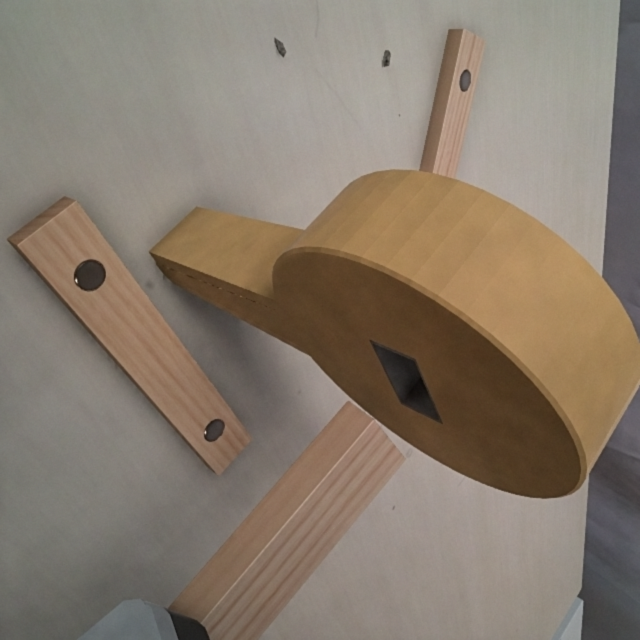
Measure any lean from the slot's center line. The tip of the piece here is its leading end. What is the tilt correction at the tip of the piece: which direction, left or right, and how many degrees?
Left, 3.2°

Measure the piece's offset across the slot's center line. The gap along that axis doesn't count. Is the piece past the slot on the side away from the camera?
Yes

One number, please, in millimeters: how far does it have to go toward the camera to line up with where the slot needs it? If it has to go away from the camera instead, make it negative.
+3 mm

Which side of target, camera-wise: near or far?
Far.

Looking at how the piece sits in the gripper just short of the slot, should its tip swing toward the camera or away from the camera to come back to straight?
Its tip should swing 8.4° away from the camera.

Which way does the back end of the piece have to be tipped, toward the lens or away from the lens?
Toward the lens

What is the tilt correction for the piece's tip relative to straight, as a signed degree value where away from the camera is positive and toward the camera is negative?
+8.4°

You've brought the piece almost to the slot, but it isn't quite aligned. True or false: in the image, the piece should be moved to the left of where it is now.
True

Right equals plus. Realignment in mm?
-1 mm
